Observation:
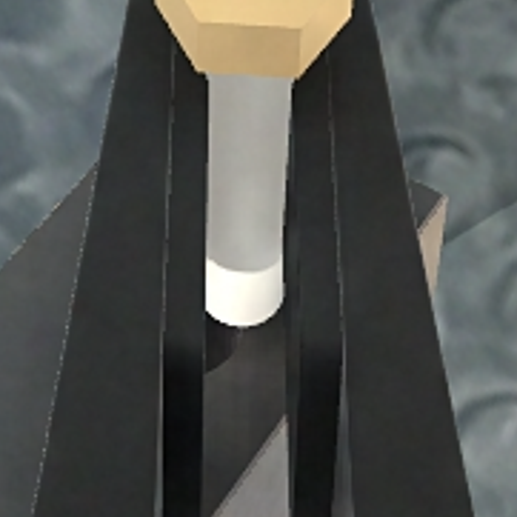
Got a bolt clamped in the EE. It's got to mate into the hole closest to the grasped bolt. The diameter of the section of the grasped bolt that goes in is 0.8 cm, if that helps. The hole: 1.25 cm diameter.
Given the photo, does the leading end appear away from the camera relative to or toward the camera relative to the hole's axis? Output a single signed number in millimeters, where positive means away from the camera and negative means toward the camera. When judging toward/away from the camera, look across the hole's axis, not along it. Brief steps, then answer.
Leading end at [241, 292], hole at [176, 323]
Gap along the axis ≈ 2.0 mm
Pushed straight in, it lands at [240, 305]
Its miss has a component of 19.8 px away from the camera
Scale that way ≈ 8.51 px/mm
Offset = 19.8 / 8.51 = 2.3 mm
Answer: 2.3
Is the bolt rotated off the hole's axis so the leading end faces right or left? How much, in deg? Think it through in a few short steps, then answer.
Leading end at [241, 292]
30 mm back along its center line: [249, 88]
If it were straight, that would be at [251, 68]
The difference has a component of 1.3 px left
At about 11.7 px/mm, that's 1.3 / 11.7 = 0.1 mm
Its tail end leans asin(0.1 / 30) = 0° that way
Answer: 0°
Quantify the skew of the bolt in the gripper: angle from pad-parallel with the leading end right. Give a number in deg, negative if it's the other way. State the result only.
0
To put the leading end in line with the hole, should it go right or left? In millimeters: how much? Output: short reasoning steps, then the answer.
Leading end at [241, 292], hole at [176, 323]
Gap along the axis ≈ 2.0 mm
Pushed straight in, it lands at [240, 305]
Its miss has a component of 63.6 px right
Scale that way ≈ 10.52 px/mm
Offset = 63.6 / 10.52 = 6.0 mm
Answer: 6.0 mm left
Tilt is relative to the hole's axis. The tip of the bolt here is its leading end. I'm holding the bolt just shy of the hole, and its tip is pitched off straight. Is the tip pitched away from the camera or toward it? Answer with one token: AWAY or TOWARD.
AWAY
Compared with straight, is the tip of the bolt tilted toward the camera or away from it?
The tip is tilted 5° away from the camera.
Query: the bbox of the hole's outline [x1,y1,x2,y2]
[110, 271, 242, 378]
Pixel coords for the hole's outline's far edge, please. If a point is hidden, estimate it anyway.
[179, 270]
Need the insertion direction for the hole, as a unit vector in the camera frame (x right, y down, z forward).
[-0.04, 0.78, 0.62]
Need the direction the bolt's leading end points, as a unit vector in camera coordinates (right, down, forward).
[-0.03, 0.73, 0.68]
